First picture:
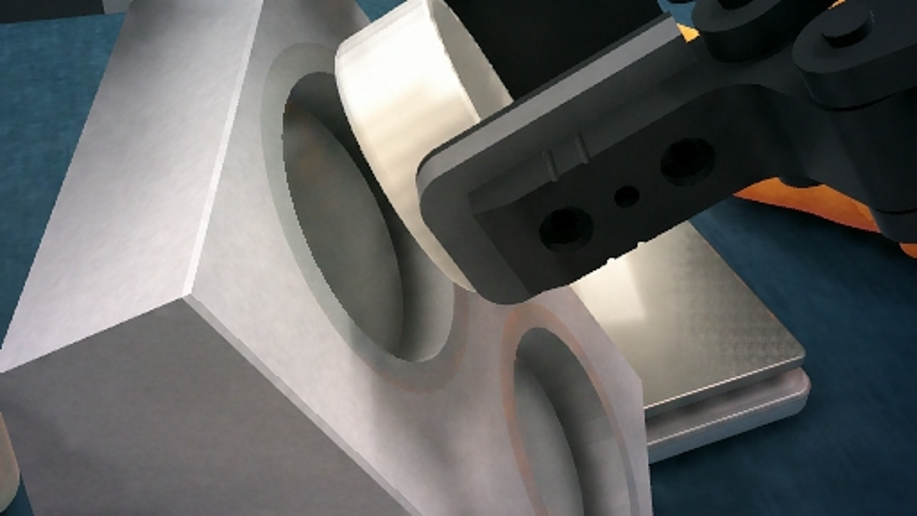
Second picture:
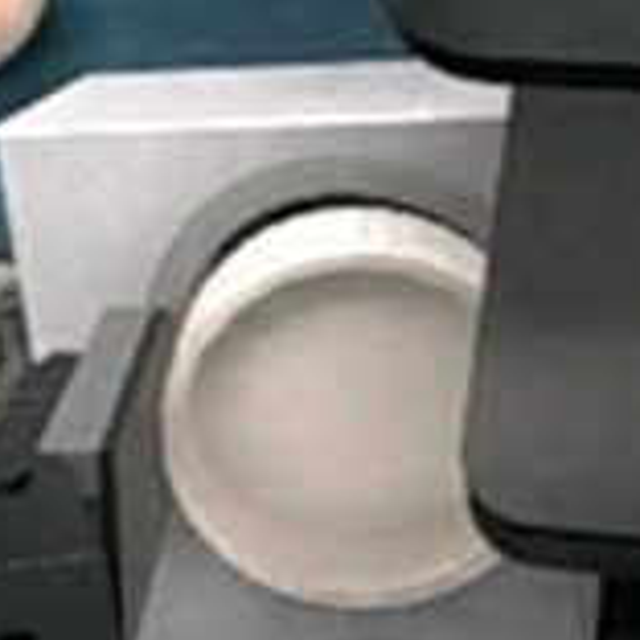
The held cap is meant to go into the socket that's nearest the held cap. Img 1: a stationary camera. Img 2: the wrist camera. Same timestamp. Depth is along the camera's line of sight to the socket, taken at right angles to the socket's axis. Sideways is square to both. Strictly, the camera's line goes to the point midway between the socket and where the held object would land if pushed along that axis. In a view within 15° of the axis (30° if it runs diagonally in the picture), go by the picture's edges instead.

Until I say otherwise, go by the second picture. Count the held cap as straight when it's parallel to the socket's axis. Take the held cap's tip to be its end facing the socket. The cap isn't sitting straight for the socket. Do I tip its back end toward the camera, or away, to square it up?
Away

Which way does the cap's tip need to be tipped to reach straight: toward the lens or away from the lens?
Toward the lens, by 6°.

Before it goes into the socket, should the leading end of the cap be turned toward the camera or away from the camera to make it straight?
toward

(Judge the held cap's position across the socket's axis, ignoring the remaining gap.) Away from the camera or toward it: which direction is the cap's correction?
Away from the camera.

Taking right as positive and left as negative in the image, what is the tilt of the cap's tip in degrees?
-11°

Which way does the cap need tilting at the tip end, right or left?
Right
